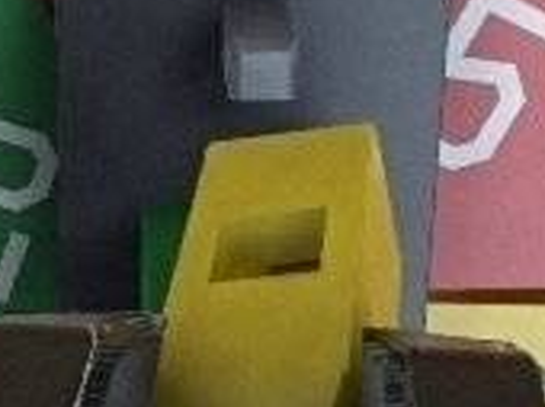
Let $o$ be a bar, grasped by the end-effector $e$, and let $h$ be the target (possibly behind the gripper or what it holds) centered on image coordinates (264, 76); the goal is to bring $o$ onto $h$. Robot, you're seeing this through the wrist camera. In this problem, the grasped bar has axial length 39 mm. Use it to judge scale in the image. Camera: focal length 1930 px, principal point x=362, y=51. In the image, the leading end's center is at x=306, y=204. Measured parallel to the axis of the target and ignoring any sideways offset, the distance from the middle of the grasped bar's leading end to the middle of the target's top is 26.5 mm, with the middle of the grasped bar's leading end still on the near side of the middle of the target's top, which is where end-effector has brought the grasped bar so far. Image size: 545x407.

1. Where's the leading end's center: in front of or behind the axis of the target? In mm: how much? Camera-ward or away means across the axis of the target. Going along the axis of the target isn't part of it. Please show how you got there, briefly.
Leading end at x=306, y=204, target at x=264, y=76
Gap along the axis ≈ 26.5 mm
Pushed straight on, it lands at x=280, y=83
Its miss has a component of 10.4 px away from the viewer
Scale that way ≈ 9.56 px/mm
Offset = 10.4 / 9.56 = 1.1 mm
Answer: behind, 1.1 mm

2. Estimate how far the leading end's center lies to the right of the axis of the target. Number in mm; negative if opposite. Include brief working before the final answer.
Leading end at x=306, y=204, target at x=264, y=76
Gap along the axis ≈ 26.5 mm
Pushed straight on, it lands at x=280, y=83
Its miss has a component of 14.1 px to the right
Scale that way ≈ 10.39 px/mm
Offset = 14.1 / 10.39 = 1.4 mm
Answer: 1.4

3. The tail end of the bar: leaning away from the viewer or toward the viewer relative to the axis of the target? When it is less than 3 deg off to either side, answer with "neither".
neither

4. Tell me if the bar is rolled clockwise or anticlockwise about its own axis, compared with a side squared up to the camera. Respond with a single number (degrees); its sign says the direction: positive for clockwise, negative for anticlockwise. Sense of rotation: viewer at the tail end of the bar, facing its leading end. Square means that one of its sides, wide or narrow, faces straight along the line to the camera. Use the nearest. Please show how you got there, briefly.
Across its leading end, its midline runs from x=224, y=214 to x=388, y=194
Square to the camera, that would run from x=223, y=191 to x=388, y=217
So it's rolled about 18° anticlockwise
Answer: -18

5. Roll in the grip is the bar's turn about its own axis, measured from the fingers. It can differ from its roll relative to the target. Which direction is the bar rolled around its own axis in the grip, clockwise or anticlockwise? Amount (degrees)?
anticlockwise, 13 deg

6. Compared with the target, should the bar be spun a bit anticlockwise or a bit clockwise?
clockwise

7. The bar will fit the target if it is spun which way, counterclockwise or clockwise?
clockwise

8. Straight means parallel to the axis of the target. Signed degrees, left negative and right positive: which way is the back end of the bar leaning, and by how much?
-10°

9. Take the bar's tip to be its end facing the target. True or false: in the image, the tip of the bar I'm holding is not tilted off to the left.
True
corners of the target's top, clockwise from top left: x=235, y=48, x=295, y=48, x=293, y=104, x=233, y=104
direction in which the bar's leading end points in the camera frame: [0.05, -0.42, 0.91]
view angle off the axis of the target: 23 deg
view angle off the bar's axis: 30 deg
